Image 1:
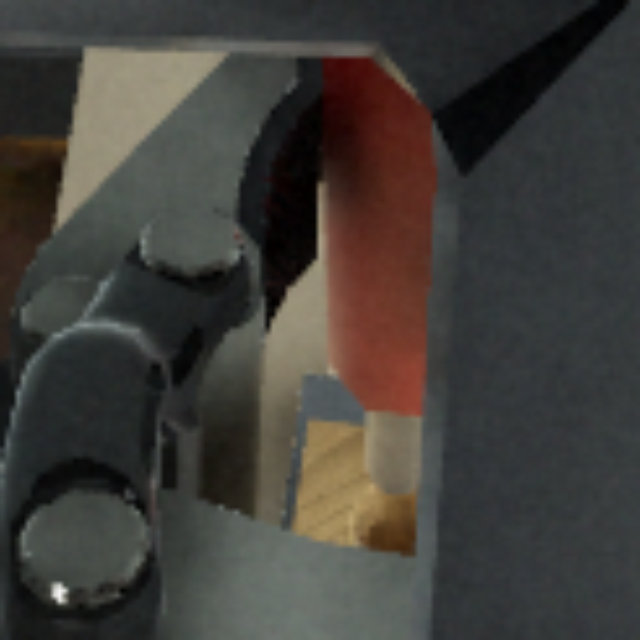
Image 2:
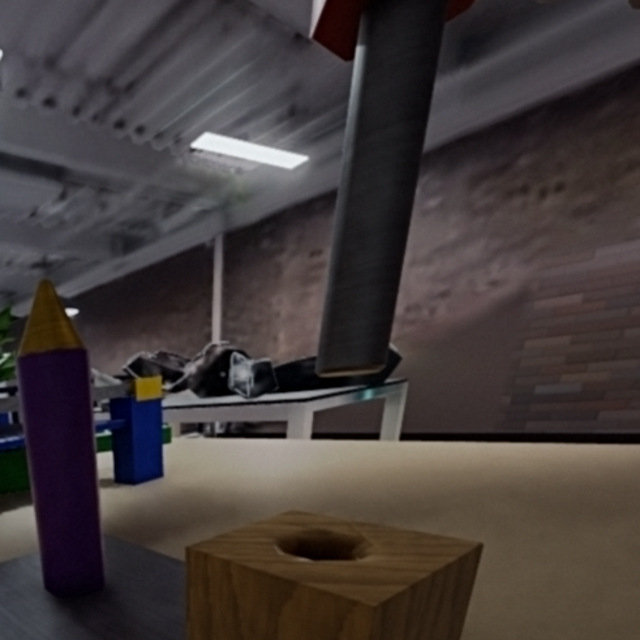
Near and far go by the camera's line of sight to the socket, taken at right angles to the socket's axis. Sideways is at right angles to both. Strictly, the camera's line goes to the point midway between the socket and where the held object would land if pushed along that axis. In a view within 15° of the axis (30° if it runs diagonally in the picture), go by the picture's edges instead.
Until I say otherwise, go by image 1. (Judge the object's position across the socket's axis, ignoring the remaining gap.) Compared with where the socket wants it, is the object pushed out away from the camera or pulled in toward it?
Pulled in
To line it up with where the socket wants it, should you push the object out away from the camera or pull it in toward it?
Push out
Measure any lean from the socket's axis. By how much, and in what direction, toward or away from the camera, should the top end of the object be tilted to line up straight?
5° away from the camera
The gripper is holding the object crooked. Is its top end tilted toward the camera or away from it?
toward
